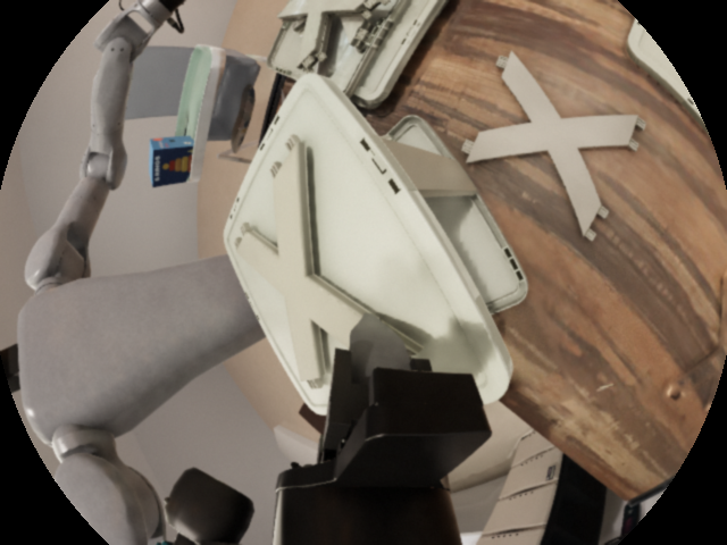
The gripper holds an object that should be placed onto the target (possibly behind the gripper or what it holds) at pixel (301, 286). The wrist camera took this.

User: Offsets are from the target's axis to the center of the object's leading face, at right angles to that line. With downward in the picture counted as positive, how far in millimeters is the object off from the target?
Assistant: -1.5 mm
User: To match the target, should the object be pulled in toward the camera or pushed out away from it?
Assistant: Pushed out
